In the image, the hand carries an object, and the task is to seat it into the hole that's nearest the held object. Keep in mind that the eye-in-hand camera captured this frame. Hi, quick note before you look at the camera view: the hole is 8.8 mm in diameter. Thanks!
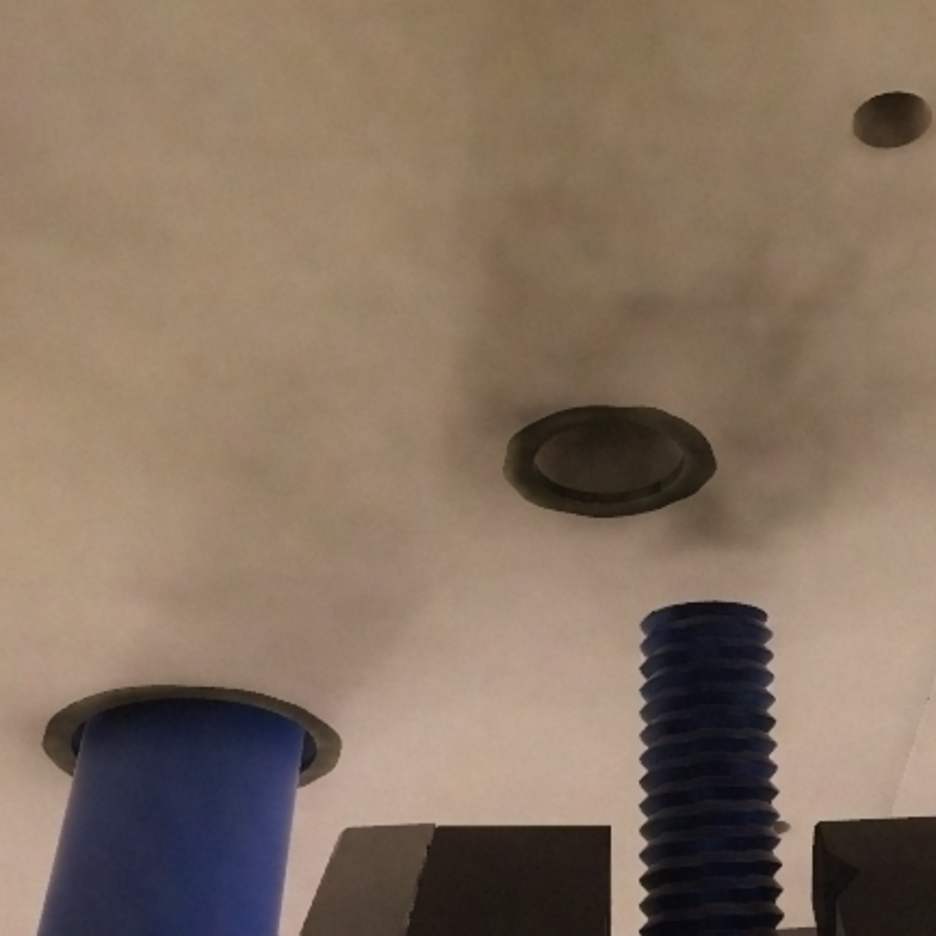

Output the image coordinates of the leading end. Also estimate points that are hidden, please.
(706, 619)

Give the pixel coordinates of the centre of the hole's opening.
(609, 464)

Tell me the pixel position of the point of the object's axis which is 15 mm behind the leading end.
(713, 890)

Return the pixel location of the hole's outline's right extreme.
(684, 460)

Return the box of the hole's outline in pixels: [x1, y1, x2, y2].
[533, 422, 682, 503]

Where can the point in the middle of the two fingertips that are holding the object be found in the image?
(710, 929)

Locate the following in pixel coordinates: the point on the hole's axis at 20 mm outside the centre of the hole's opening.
(615, 812)

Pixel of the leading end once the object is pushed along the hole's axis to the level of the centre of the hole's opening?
(701, 544)

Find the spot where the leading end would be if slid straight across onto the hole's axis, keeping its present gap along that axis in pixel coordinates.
(610, 542)

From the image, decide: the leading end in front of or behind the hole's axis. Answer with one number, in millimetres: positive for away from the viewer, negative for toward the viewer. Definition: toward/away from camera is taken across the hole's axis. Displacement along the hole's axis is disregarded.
10.2

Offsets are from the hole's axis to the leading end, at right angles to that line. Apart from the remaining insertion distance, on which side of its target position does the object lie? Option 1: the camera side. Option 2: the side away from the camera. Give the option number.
2

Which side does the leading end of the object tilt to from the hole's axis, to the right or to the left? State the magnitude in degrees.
Right, 2 degrees

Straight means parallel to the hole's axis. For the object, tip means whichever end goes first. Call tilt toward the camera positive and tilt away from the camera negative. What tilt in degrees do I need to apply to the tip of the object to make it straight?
-11°

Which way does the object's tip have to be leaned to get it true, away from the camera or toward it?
Away

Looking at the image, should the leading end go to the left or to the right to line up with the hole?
Left

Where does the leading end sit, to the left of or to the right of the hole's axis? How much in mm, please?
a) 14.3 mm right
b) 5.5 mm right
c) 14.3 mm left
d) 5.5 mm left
b

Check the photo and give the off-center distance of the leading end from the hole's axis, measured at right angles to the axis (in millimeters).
11.5 mm

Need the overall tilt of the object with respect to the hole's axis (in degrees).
11 degrees
